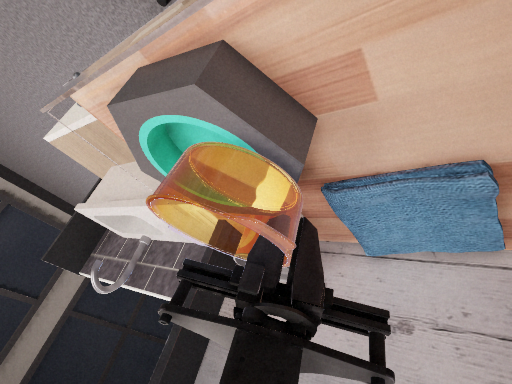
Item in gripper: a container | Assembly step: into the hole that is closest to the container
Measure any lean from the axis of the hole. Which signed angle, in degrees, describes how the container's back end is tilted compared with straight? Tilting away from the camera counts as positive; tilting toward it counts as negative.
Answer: +5°
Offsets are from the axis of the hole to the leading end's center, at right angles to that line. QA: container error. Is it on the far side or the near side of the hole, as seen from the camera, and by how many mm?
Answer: Near side, 14.2 mm
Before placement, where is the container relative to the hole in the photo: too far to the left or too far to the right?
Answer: It's too far to the right.
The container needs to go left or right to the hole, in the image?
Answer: Left
